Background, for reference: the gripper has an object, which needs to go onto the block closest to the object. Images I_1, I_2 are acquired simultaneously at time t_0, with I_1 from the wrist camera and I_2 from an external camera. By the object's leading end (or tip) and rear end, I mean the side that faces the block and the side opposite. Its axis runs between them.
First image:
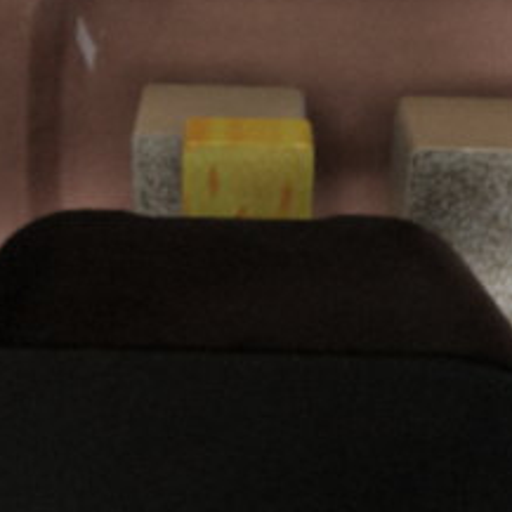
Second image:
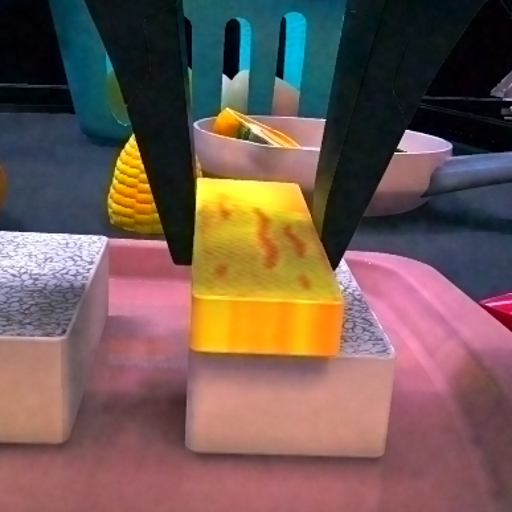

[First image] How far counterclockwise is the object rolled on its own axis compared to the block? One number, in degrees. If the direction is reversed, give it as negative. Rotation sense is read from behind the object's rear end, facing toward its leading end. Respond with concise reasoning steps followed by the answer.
Across its leading end, its midline runs from (186, 270) to (305, 273)
Matched to the block, that would run from (186, 269) to (305, 273)
So it's rolled about 1° counterclockwise
=> 1
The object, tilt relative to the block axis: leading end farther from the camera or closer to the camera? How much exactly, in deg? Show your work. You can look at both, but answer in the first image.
If it were straight, the object would be seen about 42° from end-on
It's seen about 38° from end-on
Its rear end leans 42 - 38 = 4° closer to the camera, so its leading end points farther from the camera
=> Farther, 4°
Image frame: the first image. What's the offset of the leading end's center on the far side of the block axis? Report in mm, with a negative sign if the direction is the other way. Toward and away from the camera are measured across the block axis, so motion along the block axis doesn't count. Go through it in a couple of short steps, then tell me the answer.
The first image: leading end at (245, 271), block at (217, 269)
The second image: leading end at (253, 275), block at (280, 287)
Let g be the gap along the axis, d the offset away from the first image's camera, and s the offset to the right in the first image
s ≈ 6.2 mm
In the first image it looks 0.2 mm out along the axis: 0.66 g + 0.75 d - 0.02 s = 0.2
In the second image it looks 2.1 mm out along the axis: 0.95 g + 0.31 d - 0.03 s = 2.1
Solving: g = 3.2 mm, d = -2.4 mm
=> -2.4
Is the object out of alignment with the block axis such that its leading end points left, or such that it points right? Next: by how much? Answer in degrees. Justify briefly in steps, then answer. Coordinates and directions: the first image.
Leading end at (245, 271)
10 mm back along its center line: (244, 303)
If it were straight, that would be at (245, 306)
The difference has a component of 0.5 px left
At about 4.86 px/mm, that's 0.5 / 4.86 = 0.1 mm
Its rear end leans asin(0.1 / 10) = 1° that way, so its leading end points right
=> Right, 1°
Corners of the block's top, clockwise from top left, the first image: (129, 131), (311, 137), (294, 388), (135, 384)
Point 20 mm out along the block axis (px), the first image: (213, 339)
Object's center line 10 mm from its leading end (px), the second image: (256, 230)
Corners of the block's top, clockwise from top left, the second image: (196, 240), (343, 247), (401, 355), (187, 347)
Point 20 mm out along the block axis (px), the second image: (287, 195)
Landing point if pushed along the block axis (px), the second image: (252, 289)
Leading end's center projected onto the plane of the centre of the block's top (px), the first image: (245, 261)
